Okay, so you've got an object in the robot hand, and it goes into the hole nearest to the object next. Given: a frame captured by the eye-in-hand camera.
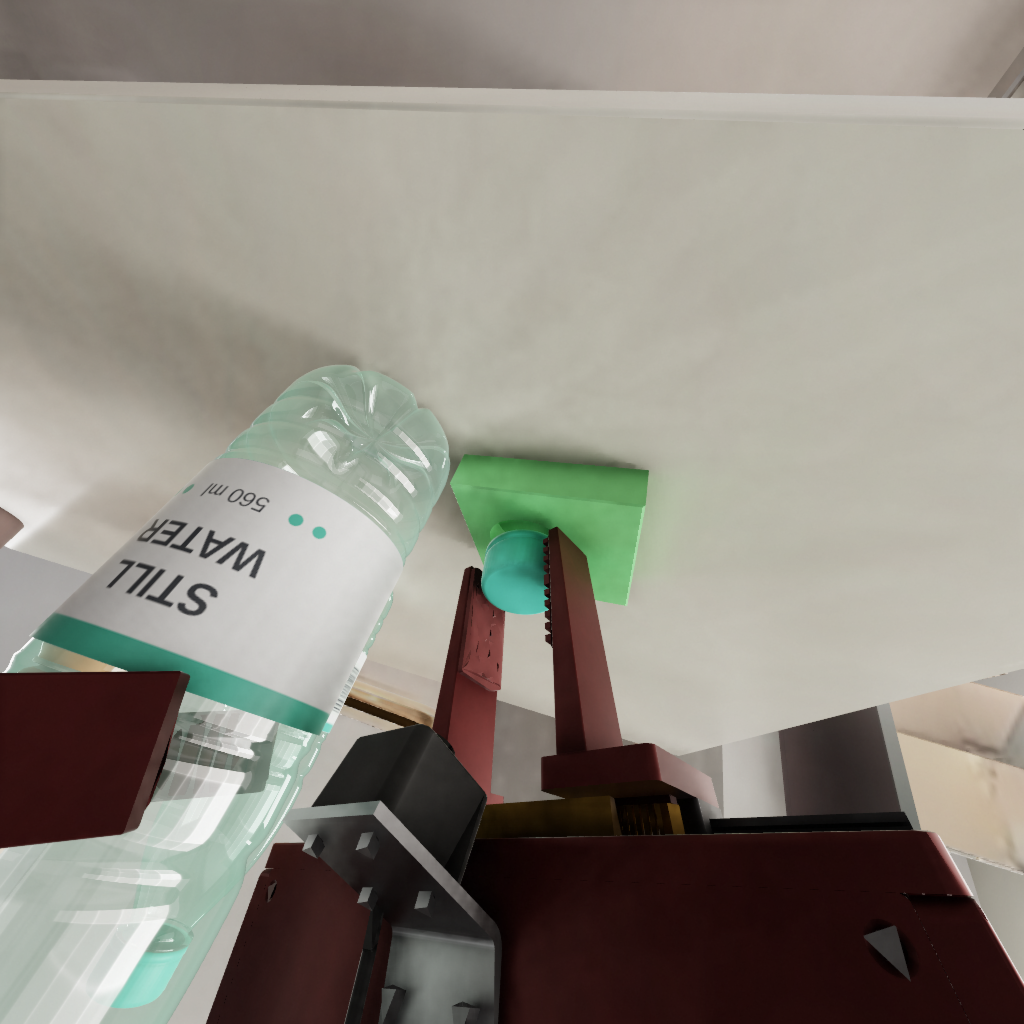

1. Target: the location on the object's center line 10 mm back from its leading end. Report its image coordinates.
[523, 577]
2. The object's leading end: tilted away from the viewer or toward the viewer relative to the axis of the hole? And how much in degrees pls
15° away
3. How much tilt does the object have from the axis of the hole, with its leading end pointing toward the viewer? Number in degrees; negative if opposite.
-15
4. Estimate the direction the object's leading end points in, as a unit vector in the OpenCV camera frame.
[0.10, -0.64, 0.76]
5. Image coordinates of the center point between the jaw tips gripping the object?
[523, 564]
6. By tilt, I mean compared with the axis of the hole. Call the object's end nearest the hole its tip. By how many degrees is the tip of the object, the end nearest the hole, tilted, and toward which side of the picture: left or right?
8° to the left
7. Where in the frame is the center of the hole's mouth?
[528, 544]
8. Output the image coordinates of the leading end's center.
[524, 558]
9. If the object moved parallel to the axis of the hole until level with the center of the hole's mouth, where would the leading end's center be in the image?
[529, 545]
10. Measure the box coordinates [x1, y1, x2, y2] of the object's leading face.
[485, 529, 565, 584]
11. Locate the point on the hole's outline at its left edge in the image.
[489, 533]
